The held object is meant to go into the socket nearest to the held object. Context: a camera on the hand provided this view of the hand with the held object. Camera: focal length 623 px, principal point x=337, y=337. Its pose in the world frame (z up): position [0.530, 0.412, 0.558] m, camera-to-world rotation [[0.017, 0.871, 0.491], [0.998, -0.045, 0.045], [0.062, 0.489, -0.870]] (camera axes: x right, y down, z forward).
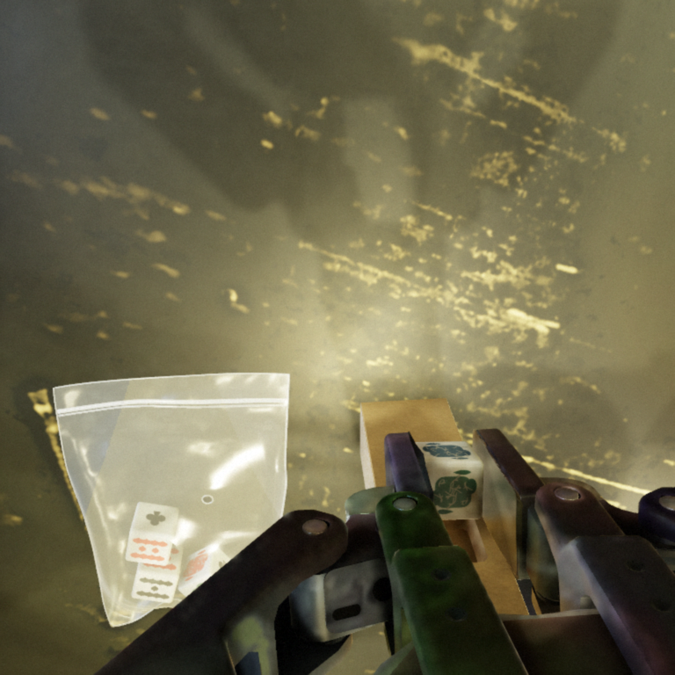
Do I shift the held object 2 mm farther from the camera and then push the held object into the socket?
Not yet. That move goes the wrong way. Swing the held object's rear end 3° right and 19° closer to the camera, pivoting on its leading end. Shift the held object 2 mm closer to the camera. Then slide it straight in.
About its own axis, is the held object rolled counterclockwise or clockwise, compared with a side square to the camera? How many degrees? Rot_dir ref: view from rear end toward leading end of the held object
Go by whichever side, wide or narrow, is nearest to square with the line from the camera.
counterclockwise, 14°
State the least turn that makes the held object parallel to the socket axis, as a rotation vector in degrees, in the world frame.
[0, 19, 3]
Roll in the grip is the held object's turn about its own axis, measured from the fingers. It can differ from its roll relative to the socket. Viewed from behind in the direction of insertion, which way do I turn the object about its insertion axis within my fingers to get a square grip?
Clockwise
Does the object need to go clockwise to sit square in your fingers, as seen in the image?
Yes
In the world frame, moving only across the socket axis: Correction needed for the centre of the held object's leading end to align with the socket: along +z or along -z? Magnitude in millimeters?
+z, 2 mm
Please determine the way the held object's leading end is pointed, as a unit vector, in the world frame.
[0.95, -0.04, 0.32]
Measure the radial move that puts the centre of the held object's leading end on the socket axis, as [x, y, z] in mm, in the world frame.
[0.0, -0.8, 1.9]
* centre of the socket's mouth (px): x=441, y=533
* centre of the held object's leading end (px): x=445, y=507
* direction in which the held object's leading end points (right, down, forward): [-0.01, 0.98, 0.18]
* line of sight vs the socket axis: 44°
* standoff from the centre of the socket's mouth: 8 mm
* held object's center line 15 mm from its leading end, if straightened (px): x=449, y=464
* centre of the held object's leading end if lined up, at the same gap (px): x=443, y=512
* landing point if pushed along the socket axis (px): x=443, y=528
